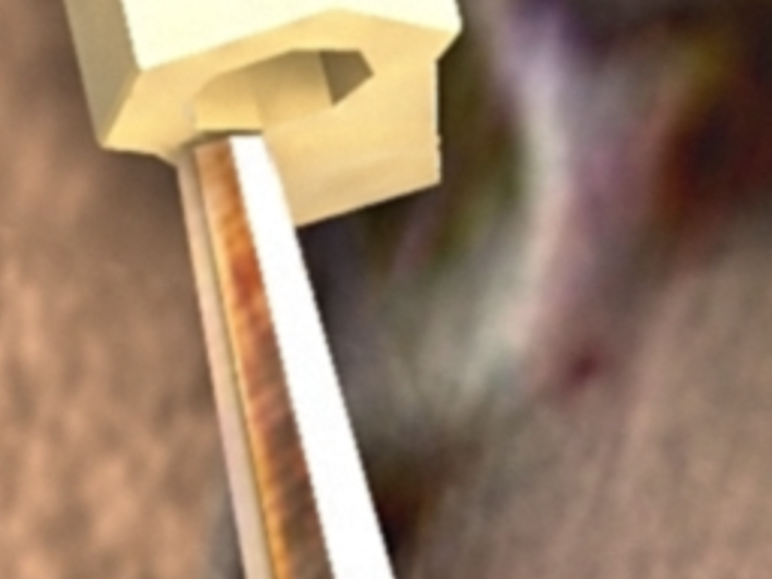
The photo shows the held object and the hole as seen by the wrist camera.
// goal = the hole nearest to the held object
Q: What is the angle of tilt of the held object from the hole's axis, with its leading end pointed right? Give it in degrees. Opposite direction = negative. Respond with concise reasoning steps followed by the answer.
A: Leading end at (223, 154)
20 mm back along its center line: (293, 467)
If it were straight, that would be at (299, 464)
The difference has a component of 6.0 px left
At about 16.77 px/mm, that's 6.0 / 16.77 = 0.4 mm
Its tail end leans asin(0.4 / 20) = 1° that way, so its leading end points right
=> 1

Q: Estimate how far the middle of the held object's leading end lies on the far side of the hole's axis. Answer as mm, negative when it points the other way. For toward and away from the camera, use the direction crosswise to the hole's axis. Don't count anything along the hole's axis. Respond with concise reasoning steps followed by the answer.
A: Leading end at (223, 154), hole at (277, 91)
Gap along the axis ≈ 1.0 mm
Pushed straight in, it lands at (219, 138)
Its miss has a component of 31.5 px away from the camera
Scale that way ≈ 5.68 px/mm
Offset = 31.5 / 5.68 = 5.5 mm
=> 5.5

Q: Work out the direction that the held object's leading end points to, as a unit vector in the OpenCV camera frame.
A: [-0.21, -0.96, 0.19]
